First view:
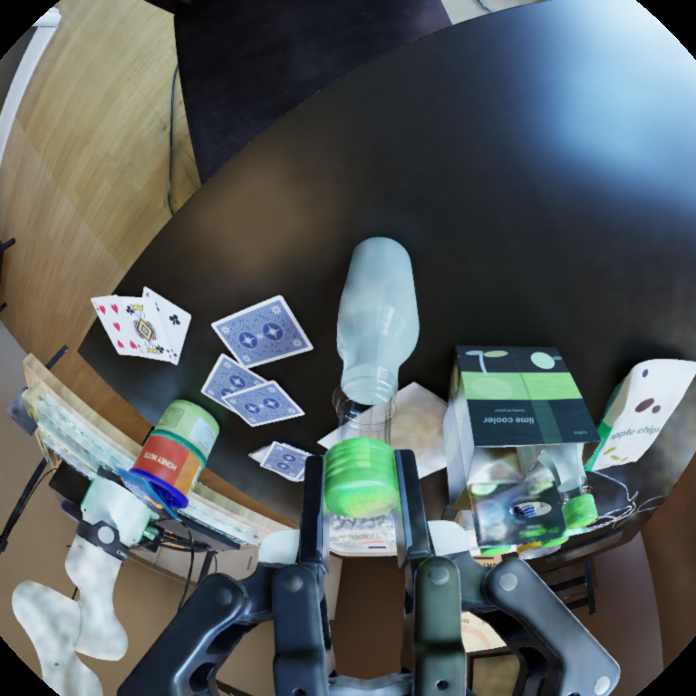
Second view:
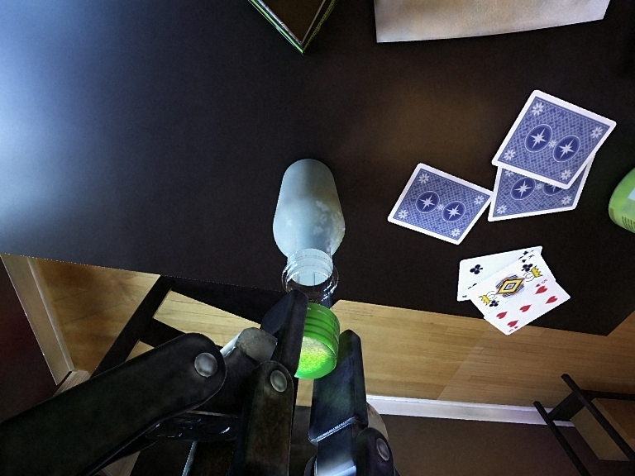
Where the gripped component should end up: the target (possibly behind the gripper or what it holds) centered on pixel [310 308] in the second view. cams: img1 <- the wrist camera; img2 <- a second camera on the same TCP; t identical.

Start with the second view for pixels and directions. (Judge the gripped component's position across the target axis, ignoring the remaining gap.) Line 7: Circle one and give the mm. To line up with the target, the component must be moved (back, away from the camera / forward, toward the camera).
Forward, toward the camera, 0.9 mm
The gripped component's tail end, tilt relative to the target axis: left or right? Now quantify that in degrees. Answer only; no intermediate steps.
Left, 9°
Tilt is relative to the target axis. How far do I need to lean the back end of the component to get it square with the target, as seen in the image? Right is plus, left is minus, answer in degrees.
9°
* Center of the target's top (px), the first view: (363, 443)
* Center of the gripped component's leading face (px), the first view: (360, 460)
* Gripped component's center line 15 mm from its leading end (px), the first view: (361, 496)
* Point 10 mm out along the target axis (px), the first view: (360, 465)
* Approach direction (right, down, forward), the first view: [0.12, -0.62, 0.78]
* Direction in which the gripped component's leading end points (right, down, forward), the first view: [0.01, -0.53, 0.85]
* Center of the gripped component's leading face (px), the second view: (310, 323)
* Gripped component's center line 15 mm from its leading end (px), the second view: (304, 354)
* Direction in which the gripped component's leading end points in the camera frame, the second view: [0.12, -0.51, 0.85]
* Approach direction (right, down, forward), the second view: [-0.03, -0.51, 0.86]
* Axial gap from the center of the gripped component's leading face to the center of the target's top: 8.3 mm
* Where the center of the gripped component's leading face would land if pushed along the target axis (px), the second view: (309, 309)
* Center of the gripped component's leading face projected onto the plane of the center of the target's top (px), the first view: (362, 441)
